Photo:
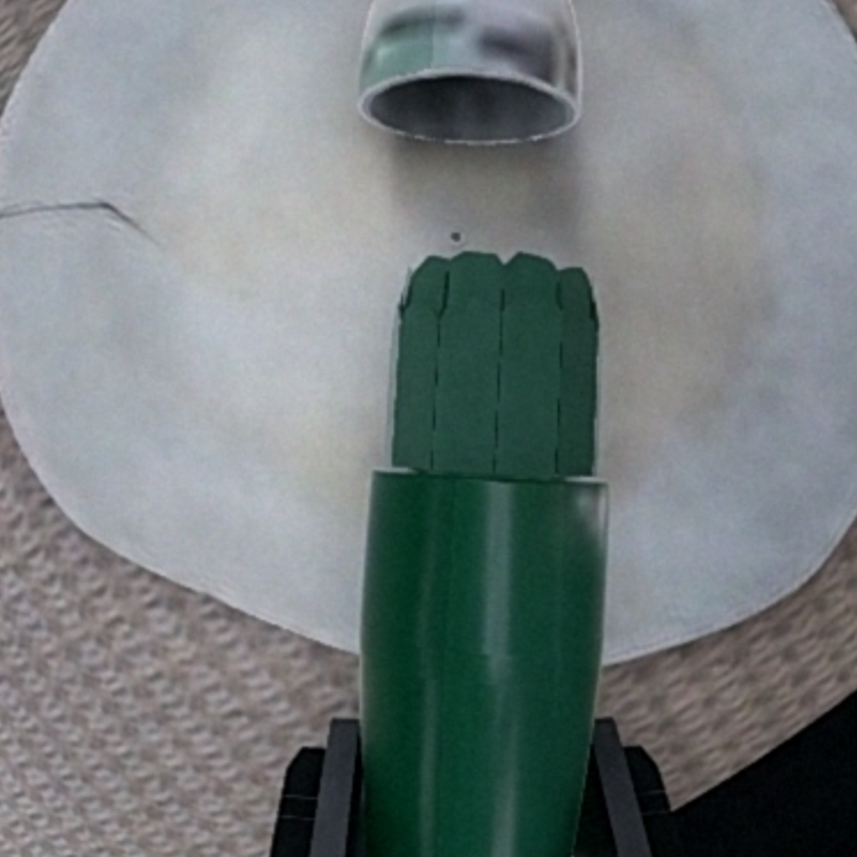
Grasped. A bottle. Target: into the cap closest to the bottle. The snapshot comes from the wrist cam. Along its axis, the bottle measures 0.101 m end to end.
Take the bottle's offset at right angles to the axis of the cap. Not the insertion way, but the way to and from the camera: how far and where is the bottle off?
7 mm too close to the camera

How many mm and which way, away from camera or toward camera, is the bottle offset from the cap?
7 mm toward the camera.

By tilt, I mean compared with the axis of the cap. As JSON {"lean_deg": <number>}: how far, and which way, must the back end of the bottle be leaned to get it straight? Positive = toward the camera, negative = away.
{"lean_deg": -10}

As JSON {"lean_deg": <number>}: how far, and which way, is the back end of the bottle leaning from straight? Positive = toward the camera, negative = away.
{"lean_deg": 10}

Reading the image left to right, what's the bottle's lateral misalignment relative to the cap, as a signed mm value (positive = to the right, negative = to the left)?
+6 mm

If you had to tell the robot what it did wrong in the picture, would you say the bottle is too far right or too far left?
I'd say it's too far right.

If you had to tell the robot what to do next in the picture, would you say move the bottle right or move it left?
I'd say move it left.
